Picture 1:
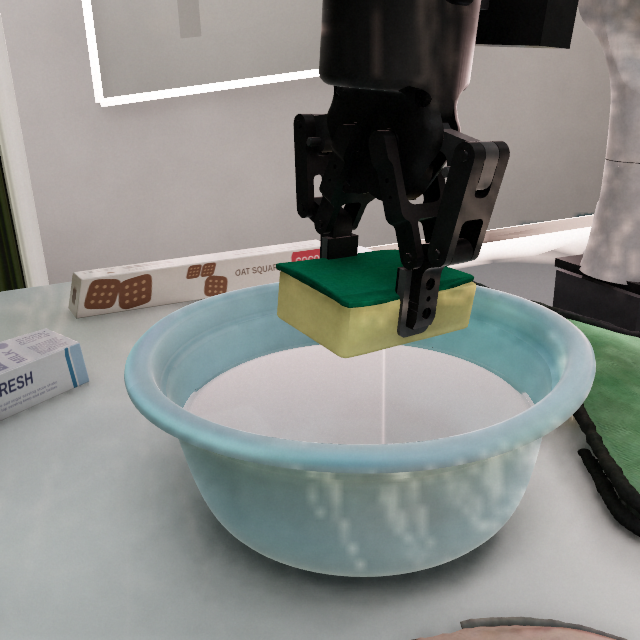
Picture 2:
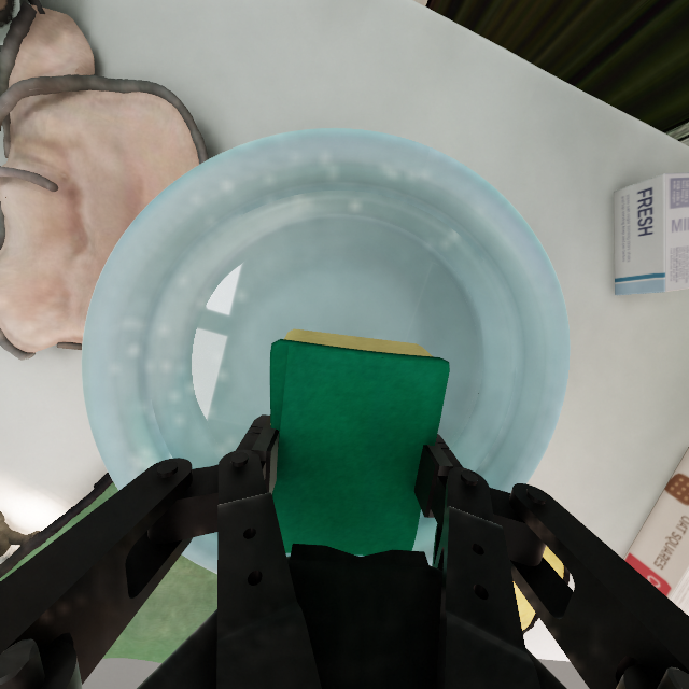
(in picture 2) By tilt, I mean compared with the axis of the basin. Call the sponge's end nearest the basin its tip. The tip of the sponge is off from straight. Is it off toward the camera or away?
toward
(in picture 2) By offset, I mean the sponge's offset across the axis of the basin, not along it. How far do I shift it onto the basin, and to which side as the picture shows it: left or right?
5 mm to the right
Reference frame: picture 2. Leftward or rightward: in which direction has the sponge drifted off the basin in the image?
Leftward
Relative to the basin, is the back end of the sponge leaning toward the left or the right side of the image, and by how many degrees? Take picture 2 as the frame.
Toward the left side, 7 degrees
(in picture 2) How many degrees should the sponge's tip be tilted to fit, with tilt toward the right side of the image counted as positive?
-7°
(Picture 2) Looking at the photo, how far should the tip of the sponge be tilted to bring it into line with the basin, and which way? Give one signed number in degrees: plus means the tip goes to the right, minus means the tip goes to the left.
-7°
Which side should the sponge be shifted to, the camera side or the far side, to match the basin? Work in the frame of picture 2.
The camera side, 10 mm.
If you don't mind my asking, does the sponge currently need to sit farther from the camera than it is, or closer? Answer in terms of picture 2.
closer
